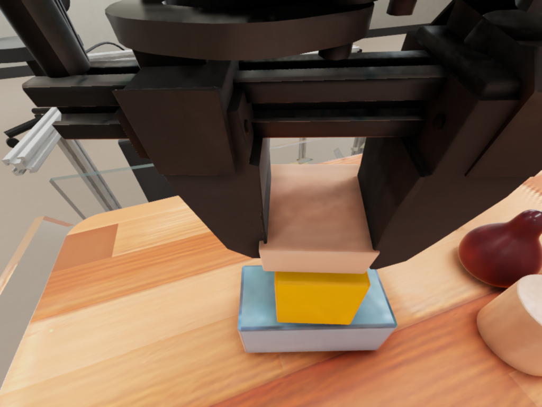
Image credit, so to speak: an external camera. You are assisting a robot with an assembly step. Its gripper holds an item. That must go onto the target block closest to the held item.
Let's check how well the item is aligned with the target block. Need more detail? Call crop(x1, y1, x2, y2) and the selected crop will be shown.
crop(210, 110, 420, 320)
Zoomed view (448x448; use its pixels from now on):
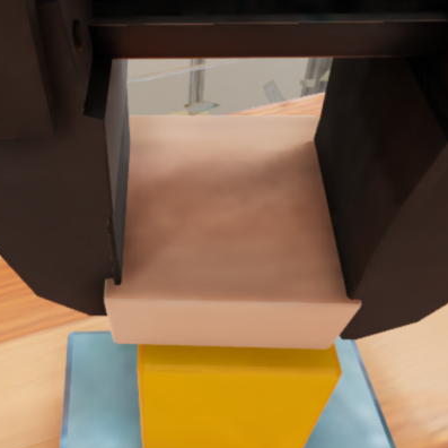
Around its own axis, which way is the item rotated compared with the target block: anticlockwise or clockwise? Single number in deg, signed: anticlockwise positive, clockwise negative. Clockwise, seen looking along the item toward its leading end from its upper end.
-1
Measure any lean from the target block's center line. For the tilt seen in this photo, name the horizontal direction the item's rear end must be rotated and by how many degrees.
Left, 2°
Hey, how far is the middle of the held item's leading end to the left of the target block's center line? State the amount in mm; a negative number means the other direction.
+2.8
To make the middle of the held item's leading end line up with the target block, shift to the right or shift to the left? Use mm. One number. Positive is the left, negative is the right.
-2.8
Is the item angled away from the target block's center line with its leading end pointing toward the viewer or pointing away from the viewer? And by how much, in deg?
11° away
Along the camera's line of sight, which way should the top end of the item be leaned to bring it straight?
Away from the camera
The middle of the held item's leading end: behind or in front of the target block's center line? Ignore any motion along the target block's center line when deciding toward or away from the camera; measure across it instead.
Behind
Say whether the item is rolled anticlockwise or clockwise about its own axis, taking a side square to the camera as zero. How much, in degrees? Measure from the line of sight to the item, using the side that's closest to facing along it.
11° anticlockwise
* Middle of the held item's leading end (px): (215, 252)
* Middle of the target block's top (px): (229, 284)
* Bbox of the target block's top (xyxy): [134, 217, 346, 375]
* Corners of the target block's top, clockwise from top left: (141, 217), (302, 218), (346, 375), (134, 369)
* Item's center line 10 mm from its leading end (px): (221, 216)
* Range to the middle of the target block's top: 8.3 cm
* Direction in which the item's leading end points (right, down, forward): [0.05, 0.58, 0.81]
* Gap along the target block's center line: 5.1 mm
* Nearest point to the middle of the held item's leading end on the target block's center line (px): (232, 263)
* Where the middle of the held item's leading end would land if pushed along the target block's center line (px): (212, 273)
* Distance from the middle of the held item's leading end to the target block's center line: 3.2 mm
